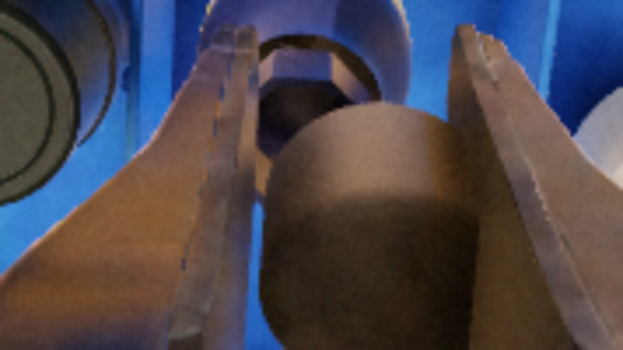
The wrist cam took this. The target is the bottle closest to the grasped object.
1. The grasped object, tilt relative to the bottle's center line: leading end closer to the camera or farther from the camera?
Closer
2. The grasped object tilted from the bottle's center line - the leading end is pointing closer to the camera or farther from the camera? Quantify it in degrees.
Closer, 13 degrees
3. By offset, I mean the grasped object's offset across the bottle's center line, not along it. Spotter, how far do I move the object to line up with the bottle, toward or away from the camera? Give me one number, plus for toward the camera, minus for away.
-1.2 mm
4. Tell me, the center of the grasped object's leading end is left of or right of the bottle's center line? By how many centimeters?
Right, 1.00 cm
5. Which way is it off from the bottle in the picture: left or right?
Right
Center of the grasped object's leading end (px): (377, 199)
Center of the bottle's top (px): (298, 147)
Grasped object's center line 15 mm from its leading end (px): (382, 275)
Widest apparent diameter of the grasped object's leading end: 225 px
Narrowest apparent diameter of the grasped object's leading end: 187 px
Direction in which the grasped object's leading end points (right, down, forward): [0.00, -0.50, 0.86]
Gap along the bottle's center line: 2.37 cm
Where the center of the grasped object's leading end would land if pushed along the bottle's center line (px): (370, 137)
